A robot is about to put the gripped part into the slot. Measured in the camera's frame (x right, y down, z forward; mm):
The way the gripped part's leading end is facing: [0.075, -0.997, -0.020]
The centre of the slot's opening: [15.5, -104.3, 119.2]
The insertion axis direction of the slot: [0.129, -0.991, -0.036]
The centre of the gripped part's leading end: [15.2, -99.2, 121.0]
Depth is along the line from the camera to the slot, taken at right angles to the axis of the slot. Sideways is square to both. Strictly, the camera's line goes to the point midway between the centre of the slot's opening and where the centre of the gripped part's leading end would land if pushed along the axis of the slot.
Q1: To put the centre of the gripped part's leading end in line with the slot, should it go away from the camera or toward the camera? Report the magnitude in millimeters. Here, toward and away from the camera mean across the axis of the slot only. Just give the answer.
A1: 1.5 mm toward
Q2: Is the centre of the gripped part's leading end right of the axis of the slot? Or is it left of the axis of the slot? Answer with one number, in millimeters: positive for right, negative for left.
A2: +0.3
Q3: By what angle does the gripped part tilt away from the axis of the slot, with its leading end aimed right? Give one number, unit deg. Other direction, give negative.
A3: -3
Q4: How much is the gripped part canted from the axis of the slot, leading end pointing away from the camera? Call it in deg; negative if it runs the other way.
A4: +1
